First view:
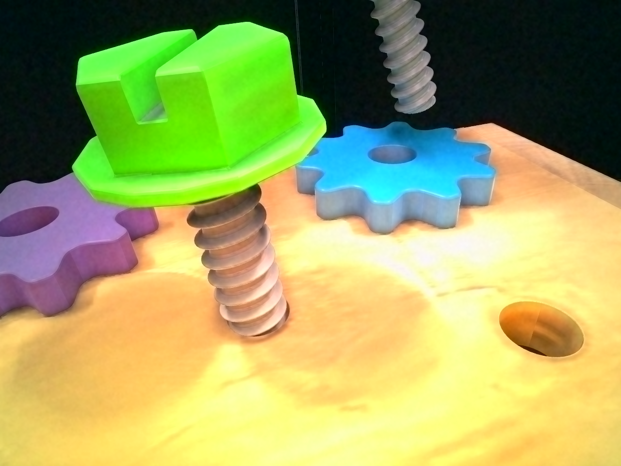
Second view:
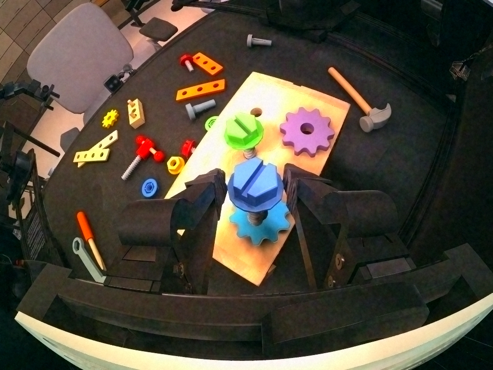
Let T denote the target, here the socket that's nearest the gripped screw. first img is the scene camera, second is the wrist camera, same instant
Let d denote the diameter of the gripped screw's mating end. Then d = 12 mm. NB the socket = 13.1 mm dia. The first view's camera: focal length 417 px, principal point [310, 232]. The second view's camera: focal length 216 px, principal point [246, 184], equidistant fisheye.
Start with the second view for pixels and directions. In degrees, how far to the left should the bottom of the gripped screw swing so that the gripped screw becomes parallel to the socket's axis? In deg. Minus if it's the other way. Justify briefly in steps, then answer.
Bottom at [255, 220]
50 mm back along its center line: [256, 184]
If it were straight, that would be at [242, 206]
The difference has a component of 13.7 px to the right
At about 1.72 px/mm, that's 13.7 / 1.72 = 8.0 mm
Its top leans asin(8.0 / 50) = 9° that way, so its bottom points to the left
=> -9
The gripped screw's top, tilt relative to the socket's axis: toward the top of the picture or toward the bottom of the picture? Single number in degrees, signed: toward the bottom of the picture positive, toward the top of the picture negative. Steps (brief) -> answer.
Bottom at [255, 220]
50 mm back along its center line: [256, 184]
If it were straight, that would be at [242, 206]
The difference has a component of 22.1 px toward the top of the picture
At about 1.68 px/mm, that's 22.1 / 1.68 = 13.2 mm
Its top leans asin(13.2 / 50) = 15° that way, so its bottom points toward the bottom of the picture
=> -15
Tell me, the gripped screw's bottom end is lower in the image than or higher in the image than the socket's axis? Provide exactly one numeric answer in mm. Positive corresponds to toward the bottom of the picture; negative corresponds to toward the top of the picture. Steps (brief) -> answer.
Bottom at [255, 220], socket at [260, 213]
Gap along the axis ≈ 11.3 mm
Pushed straight in, it lands at [258, 222]
Its miss has a component of 9.0 px toward the bottom of the picture
Scale that way ≈ 1.17 px/mm
Offset = 9.0 / 1.17 = 7.7 mm
=> 7.7
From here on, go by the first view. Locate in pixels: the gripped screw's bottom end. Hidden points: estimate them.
[415, 106]
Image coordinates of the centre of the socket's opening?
[392, 153]
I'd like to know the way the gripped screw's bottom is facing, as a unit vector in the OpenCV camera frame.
[0.35, 0.73, 0.58]
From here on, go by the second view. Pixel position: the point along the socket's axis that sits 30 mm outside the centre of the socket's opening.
[254, 205]
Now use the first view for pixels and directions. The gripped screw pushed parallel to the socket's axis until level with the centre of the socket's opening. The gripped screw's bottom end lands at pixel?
[412, 146]
